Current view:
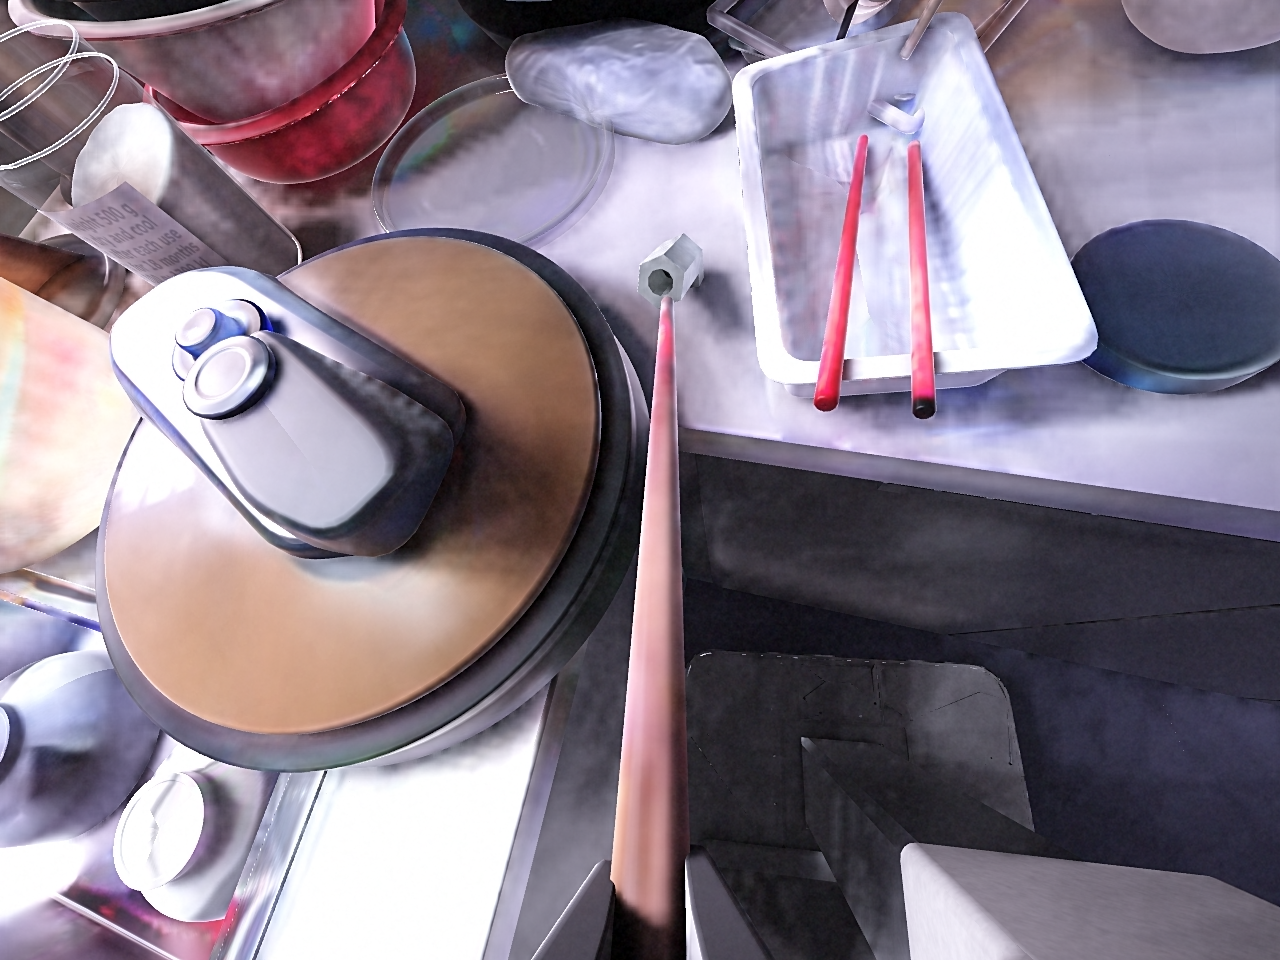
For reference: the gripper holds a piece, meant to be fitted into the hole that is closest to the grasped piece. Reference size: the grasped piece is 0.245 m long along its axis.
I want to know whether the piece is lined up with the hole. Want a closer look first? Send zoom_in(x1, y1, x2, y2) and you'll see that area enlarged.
zoom_in(610, 230, 730, 350)
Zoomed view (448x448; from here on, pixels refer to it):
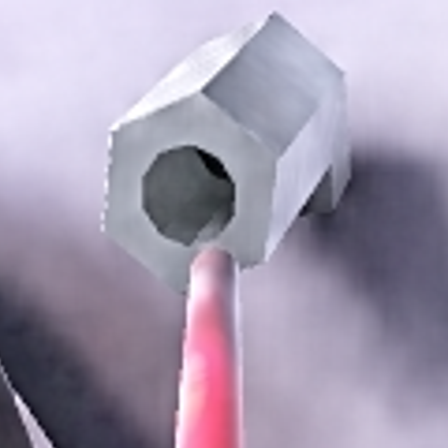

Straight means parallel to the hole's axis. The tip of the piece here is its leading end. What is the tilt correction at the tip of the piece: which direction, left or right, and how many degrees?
Right, 12°

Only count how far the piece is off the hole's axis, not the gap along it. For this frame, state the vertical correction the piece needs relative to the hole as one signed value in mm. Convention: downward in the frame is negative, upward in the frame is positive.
+8.4 mm

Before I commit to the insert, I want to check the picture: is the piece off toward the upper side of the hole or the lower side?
It's off toward the lower side in the picture.
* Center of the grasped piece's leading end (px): [214, 269]
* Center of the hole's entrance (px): [188, 196]
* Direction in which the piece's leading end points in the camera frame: [0.05, -0.62, 0.78]
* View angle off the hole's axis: 20°
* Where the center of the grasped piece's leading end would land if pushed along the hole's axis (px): [218, 264]
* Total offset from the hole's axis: 9.5 mm
